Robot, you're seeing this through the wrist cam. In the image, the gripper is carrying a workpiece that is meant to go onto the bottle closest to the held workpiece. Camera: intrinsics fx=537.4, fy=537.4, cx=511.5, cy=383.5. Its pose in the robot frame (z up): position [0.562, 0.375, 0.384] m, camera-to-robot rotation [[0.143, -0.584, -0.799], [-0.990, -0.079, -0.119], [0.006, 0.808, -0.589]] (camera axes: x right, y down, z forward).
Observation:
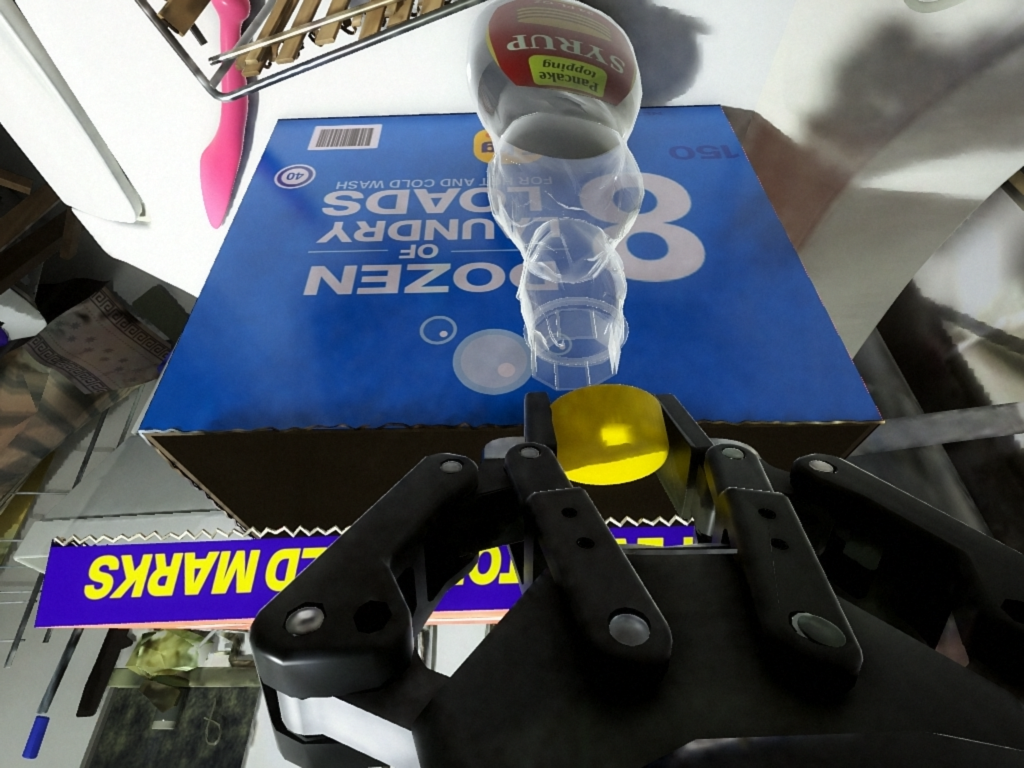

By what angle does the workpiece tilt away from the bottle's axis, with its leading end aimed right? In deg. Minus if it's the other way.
-1
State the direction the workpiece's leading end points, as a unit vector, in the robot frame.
[0.00, 0.01, -1.00]
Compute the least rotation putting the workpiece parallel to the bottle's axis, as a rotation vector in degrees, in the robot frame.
[-1, 0, 0]
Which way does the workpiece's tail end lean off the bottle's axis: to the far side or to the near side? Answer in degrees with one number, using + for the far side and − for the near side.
0
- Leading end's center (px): (602, 415)
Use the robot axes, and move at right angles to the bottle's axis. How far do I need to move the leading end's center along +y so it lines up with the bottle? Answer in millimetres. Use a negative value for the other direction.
+7
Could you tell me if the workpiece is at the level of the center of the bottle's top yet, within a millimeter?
No
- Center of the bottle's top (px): (575, 365)
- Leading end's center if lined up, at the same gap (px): (580, 416)
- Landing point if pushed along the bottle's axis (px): (595, 364)
